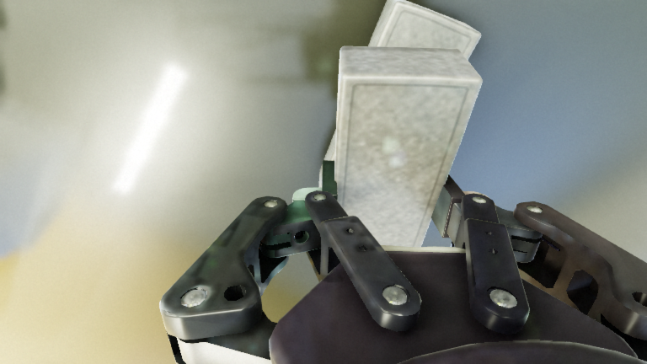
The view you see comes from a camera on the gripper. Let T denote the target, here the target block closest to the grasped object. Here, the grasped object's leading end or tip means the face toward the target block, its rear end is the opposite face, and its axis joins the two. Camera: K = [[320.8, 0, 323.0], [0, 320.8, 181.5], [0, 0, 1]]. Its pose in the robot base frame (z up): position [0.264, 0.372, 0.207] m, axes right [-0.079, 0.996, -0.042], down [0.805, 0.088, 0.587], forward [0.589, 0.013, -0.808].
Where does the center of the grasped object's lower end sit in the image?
[378, 164]

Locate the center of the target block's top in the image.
[387, 126]

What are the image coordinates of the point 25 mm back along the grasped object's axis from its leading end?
[384, 197]

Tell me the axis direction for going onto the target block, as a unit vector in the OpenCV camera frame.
[0.04, -0.59, 0.81]

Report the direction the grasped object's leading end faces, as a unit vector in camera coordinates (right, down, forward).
[0.02, -0.68, 0.73]

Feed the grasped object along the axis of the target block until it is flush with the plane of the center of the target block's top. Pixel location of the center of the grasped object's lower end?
[374, 137]

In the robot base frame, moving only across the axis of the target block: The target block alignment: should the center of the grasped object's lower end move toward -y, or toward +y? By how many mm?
+y, 6.5 mm

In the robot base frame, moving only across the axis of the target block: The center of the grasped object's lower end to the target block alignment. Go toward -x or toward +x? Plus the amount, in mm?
-x, 8.3 mm

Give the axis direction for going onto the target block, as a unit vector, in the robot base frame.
[0.00, 0.00, -1.00]

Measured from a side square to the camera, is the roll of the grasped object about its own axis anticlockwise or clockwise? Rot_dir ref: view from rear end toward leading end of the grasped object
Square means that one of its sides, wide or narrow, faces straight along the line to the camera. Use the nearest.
clockwise

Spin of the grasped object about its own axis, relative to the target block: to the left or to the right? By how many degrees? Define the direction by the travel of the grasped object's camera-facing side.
left, 17 degrees

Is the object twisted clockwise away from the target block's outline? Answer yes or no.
No

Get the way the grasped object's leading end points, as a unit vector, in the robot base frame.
[-0.12, -0.03, -0.99]

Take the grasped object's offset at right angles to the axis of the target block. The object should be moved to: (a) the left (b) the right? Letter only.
b

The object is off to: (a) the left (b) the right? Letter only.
a

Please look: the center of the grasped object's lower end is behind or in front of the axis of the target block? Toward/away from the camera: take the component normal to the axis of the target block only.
behind

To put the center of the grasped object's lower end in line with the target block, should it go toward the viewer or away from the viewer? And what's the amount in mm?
toward, 5.3 mm

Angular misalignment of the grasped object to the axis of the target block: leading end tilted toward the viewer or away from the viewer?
toward

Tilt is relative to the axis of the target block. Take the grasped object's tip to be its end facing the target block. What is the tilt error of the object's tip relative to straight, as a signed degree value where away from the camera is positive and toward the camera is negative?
-7°
